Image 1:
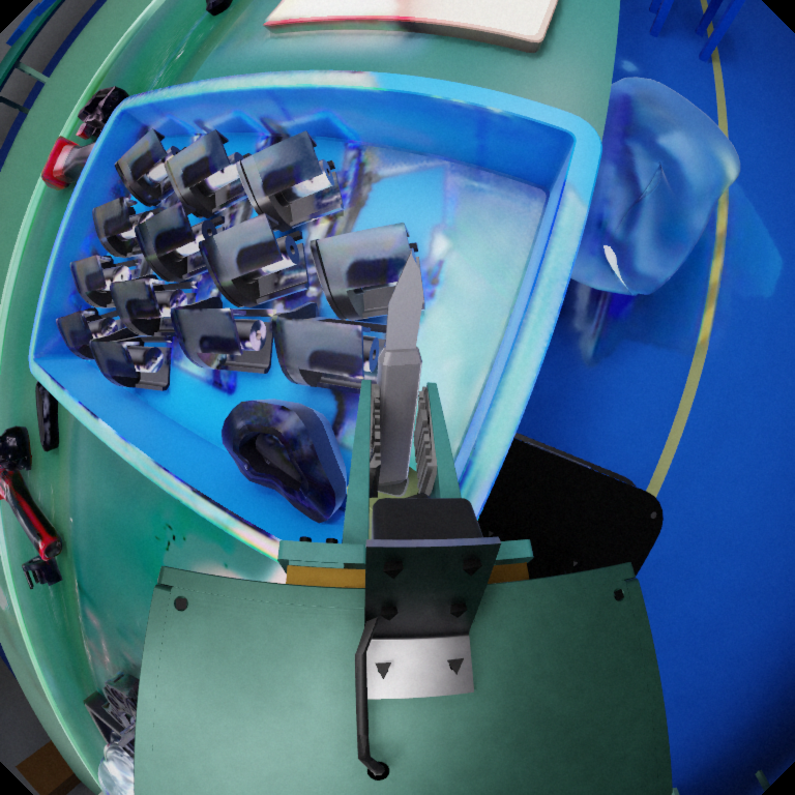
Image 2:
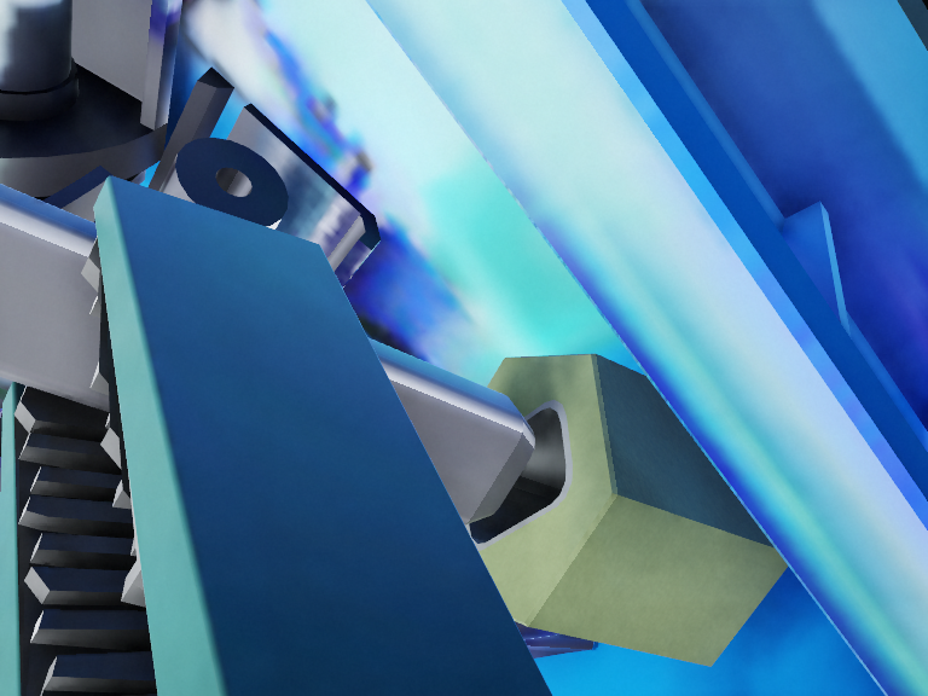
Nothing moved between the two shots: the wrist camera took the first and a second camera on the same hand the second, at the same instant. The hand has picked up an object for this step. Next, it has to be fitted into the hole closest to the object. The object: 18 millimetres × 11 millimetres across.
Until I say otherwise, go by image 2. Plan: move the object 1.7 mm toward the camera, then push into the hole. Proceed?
No. That move goes the wrong way. Twist the object 31.7° clockwise, as seen from its rear end. Shift the object 1.7 mm away from the camera. Then guide it straight in.
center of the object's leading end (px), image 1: (389, 479)
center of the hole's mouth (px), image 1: (385, 481)
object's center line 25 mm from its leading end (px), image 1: (392, 443)
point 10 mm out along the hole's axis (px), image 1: (386, 469)
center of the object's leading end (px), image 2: (504, 468)
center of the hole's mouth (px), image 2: (513, 476)
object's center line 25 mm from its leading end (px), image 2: (346, 409)
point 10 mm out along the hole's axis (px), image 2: (456, 457)
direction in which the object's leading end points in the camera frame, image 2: [0.82, 0.36, 0.45]
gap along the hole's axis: 3.1 mm
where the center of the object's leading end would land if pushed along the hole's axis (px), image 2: (521, 473)
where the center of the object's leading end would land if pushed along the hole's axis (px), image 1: (388, 483)
